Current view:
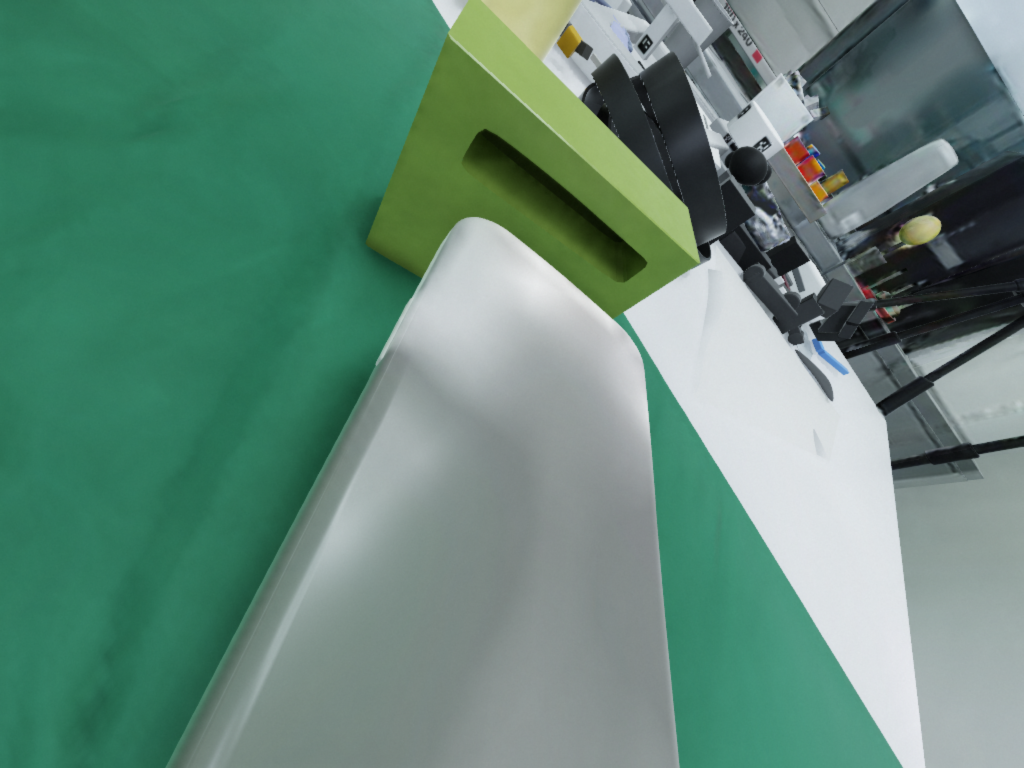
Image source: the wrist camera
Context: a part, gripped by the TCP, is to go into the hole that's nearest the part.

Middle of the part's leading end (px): (557, 289)
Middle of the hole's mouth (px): (564, 218)
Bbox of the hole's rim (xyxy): [464, 134, 642, 280]
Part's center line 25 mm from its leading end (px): (550, 346)
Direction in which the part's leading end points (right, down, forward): [0.15, -0.78, 0.61]
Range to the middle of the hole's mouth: 14.3 cm
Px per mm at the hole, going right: 2.8
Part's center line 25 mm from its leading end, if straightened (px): (552, 353)
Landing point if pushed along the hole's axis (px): (562, 222)
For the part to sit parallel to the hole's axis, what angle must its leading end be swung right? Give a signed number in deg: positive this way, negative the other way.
-1
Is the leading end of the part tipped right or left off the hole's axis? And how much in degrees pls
1 degree right
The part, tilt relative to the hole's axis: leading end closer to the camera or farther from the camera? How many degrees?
7 degrees farther
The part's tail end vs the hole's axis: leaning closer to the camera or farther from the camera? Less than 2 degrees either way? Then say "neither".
Closer
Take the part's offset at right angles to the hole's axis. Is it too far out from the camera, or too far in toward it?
Too far out from the camera, 2 mm.
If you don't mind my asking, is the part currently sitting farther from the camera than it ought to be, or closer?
farther
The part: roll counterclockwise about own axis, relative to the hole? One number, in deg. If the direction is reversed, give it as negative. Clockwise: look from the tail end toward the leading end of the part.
-2
